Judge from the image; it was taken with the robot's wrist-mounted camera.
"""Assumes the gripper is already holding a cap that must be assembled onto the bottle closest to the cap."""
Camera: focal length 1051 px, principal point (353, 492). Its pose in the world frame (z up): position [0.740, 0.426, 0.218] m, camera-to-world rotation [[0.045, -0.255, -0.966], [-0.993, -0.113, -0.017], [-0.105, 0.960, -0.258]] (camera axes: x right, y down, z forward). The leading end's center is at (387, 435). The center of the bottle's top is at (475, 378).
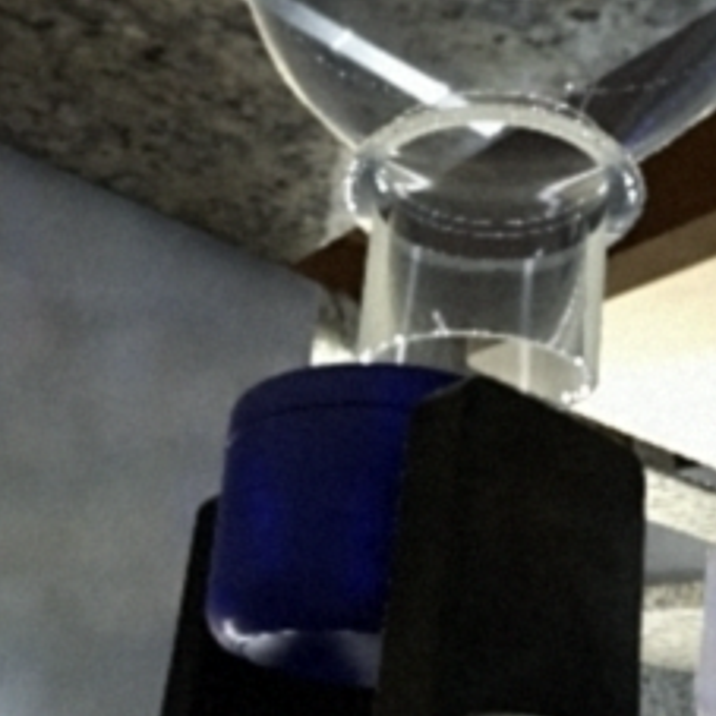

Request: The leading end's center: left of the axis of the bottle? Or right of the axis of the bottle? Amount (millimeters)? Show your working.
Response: Leading end at (387, 435), bottle at (475, 378)
Gap along the axis ≈ 9.2 mm
Pushed straight on, it lands at (396, 347)
Its miss has a component of 81.5 px left
Scale that way ≈ 9.85 px/mm
Offset = 81.5 / 9.85 = 8.3 mm
Answer: left, 8.3 mm
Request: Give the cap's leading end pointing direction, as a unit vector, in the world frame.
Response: [-0.10, 0.01, -0.99]
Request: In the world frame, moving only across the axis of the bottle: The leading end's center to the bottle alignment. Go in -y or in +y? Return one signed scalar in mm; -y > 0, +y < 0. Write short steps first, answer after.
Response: Move right ≈ 8.3 mm, along [0.09, -1.00, 0.00]
Move away from the camera ≈ 6.3 mm, along [-1.00, -0.09, 0.00]
y: 8.3 × -1.0 + 6.3 × -0.09 = -8.9 mm
Answer: 8.9
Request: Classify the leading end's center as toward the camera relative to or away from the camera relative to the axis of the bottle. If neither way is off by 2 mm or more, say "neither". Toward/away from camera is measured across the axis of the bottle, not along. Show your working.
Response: Leading end at (387, 435), bottle at (475, 378)
Gap along the axis ≈ 9.2 mm
Pushed straight on, it lands at (396, 347)
Its miss has a component of 23.6 px toward the camera
Scale that way ≈ 3.77 px/mm
Offset = 23.6 / 3.77 = 6.3 mm
Answer: toward
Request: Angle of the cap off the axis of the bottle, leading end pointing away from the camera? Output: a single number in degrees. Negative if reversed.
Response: 6
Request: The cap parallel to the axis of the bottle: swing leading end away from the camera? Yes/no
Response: no
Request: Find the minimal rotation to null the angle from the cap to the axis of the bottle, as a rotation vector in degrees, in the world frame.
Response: [-1, -6, 0]
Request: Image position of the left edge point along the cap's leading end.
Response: (231, 424)
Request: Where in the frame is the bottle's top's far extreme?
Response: (468, 418)
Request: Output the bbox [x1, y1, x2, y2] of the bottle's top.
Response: [355, 327, 598, 419]
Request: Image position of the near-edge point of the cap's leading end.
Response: (387, 360)
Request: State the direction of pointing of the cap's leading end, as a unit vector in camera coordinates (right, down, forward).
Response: [0.09, -0.93, 0.36]
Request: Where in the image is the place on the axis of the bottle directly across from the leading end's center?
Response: (468, 461)
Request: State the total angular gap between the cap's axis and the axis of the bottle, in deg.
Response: 6 deg
